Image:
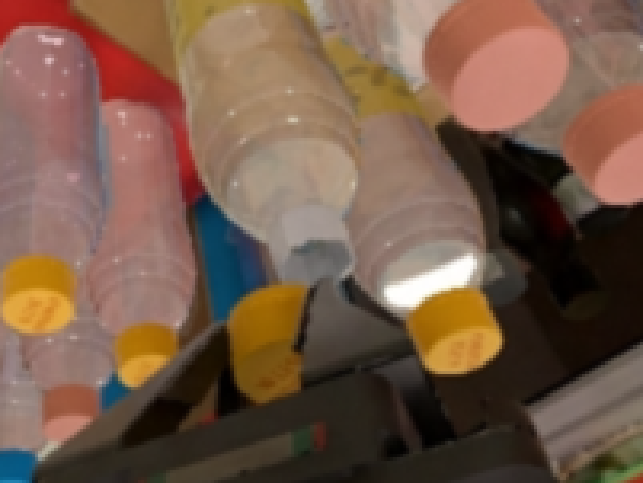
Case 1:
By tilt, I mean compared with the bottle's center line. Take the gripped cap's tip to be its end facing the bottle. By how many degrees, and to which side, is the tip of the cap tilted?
4.9° to the right

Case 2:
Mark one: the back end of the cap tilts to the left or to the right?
left

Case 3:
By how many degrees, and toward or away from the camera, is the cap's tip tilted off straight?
4.1 degrees, away from the camera.

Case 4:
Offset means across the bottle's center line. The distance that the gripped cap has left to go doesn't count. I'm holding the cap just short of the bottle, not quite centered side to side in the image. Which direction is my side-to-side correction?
Rightward.

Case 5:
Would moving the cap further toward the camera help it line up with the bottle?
No
